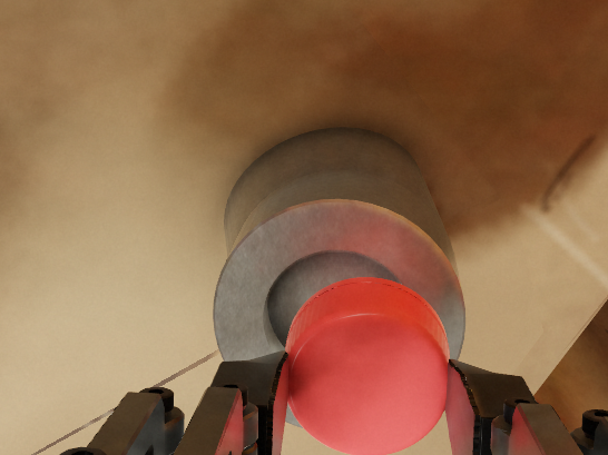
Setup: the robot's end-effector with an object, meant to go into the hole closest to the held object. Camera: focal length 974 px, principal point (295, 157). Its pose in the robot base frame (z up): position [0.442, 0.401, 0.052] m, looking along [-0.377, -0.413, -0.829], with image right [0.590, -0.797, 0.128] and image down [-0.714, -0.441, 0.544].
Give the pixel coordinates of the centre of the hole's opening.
(337, 321)

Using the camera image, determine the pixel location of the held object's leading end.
(366, 350)

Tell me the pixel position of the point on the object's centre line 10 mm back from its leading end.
(366, 370)

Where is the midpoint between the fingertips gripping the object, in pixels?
(366, 366)

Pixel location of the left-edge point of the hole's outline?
(263, 314)

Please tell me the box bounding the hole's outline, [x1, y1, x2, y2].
[263, 250, 413, 389]

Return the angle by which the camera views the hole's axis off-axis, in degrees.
23

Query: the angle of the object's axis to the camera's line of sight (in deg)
28

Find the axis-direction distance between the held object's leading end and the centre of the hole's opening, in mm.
29.6

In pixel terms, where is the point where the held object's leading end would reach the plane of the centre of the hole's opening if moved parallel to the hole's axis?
(368, 304)

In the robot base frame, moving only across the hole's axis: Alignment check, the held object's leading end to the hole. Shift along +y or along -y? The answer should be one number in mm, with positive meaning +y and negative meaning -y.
3.8

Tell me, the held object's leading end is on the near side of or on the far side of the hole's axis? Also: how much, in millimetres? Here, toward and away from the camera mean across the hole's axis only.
5.7 mm to the near side

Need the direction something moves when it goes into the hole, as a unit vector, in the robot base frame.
[-0.14, -0.36, -0.92]

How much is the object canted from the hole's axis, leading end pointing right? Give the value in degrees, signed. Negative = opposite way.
-1

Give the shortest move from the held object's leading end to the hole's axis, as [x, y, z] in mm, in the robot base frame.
[-9.3, 3.8, -0.1]

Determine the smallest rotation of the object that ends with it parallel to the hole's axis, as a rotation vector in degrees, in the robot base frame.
[-2, 2, 0]

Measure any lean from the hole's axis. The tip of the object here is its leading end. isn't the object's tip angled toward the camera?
yes

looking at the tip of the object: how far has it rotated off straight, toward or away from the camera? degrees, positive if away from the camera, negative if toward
-3°

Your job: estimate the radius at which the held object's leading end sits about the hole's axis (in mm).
10.0
